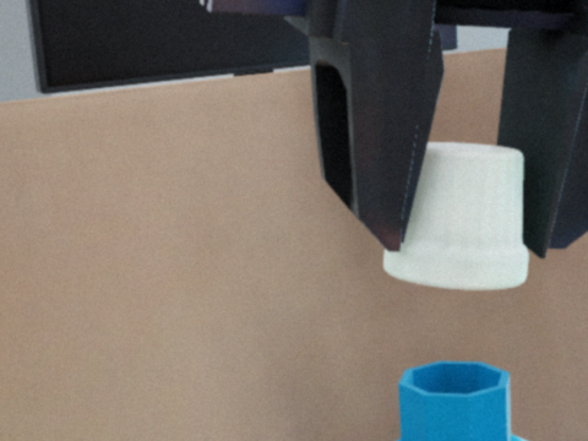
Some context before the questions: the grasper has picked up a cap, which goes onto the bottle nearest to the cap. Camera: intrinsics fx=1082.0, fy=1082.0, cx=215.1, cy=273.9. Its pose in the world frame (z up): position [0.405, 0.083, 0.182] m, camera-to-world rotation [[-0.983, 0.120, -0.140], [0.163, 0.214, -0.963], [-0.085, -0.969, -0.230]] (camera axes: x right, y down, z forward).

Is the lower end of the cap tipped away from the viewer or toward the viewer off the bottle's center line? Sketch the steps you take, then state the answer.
If it were straight, the cap would be seen about 76° from end-on
It's seen about 79° from end-on
Its upper end leans 79 - 76 = 3° away from the viewer, so its lower end points toward the viewer
=> toward
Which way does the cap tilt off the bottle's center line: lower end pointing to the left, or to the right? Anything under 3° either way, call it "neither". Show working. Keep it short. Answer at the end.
Lower end at (453, 276)
20 mm back along its center line: (462, 167)
If it were straight, that would be at (449, 168)
The difference has a component of 13.3 px to the right
At about 5.68 px/mm, that's 13.3 / 5.68 = 2.3 mm
Its upper end leans asin(2.3 / 20) = 7° that way, so its lower end points to the left
=> left
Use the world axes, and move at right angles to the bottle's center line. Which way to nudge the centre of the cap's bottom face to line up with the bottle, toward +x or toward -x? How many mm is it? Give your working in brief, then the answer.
Move to the right ≈ -0.6 mm, along [-0.93, 0.36, 0.00]
Move away from the viewer ≈ -4.6 mm, along [-0.36, -0.93, 0.00]
x: -0.6 × -0.93 + -4.6 × -0.36 = 2.2 mm
=> 2.2 mm +x
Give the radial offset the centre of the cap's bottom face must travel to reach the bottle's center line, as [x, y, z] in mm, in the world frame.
[2.2, 4.1, 0.0]
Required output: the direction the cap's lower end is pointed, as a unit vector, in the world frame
[0.13, 0.00, -0.99]
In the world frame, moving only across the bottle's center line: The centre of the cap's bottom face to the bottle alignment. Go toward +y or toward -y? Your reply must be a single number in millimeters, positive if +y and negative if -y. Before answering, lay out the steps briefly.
Move to the right ≈ -0.6 mm, along [-0.93, 0.36, 0.00]
Move away from the viewer ≈ -4.6 mm, along [-0.36, -0.93, 0.00]
y: -0.6 × 0.36 + -4.6 × -0.93 = 4.1 mm
=> 4.1
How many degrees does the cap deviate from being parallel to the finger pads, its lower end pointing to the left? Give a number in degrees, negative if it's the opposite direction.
0
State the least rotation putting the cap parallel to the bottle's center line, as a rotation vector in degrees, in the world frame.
[0, 7, 0]
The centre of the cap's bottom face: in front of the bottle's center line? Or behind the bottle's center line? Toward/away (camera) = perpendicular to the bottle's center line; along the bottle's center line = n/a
behind
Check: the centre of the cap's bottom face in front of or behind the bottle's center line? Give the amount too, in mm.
4.6 mm behind
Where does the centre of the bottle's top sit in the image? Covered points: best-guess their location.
(454, 378)
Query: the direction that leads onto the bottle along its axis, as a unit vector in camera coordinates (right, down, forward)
[0.09, 0.97, 0.23]
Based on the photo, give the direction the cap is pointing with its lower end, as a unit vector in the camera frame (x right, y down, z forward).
[-0.04, 0.98, 0.21]
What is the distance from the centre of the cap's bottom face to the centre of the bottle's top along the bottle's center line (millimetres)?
18.3
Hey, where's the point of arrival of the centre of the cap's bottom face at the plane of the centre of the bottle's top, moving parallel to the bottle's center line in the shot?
(456, 369)
